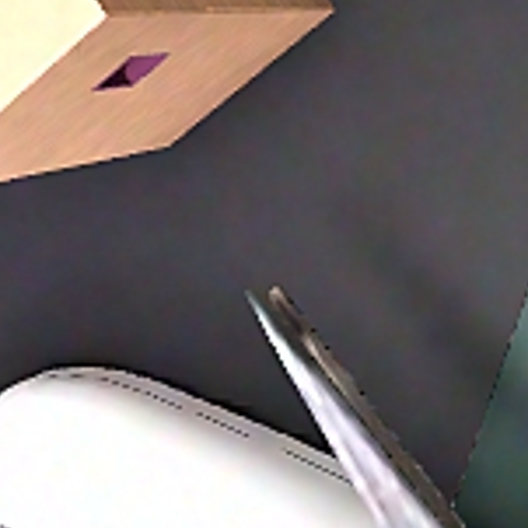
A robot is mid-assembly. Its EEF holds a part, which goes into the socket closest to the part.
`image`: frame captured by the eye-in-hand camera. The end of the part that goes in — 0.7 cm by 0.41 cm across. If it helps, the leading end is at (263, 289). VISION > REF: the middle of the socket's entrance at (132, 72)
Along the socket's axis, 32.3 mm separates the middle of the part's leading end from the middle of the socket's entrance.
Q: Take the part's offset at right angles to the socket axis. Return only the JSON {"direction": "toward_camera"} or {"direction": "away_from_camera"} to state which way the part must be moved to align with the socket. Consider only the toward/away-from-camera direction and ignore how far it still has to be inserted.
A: {"direction": "away_from_camera"}

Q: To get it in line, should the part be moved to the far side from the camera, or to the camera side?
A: To the far side from the camera, 2.8 mm.

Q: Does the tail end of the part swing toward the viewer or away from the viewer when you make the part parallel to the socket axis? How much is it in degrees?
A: Away, 12°

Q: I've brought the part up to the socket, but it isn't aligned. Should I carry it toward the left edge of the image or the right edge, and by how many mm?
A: The right edge, 2.1 mm

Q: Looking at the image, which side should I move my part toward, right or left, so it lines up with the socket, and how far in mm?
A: Right, 2.1 mm

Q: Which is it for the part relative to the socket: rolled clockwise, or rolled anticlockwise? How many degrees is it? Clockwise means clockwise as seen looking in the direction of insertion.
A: Can't tell exactly from this view: probably between 18° clockwise and 12° anticlockwise. I'd look again from closer, or from another side.
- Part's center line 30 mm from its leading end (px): (389, 478)
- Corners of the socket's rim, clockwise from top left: (96, 88), (130, 58), (166, 55), (133, 84)
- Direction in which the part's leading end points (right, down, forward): [-0.56, -0.83, 0.06]
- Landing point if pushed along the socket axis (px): (115, 76)
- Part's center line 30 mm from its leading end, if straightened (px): (393, 476)
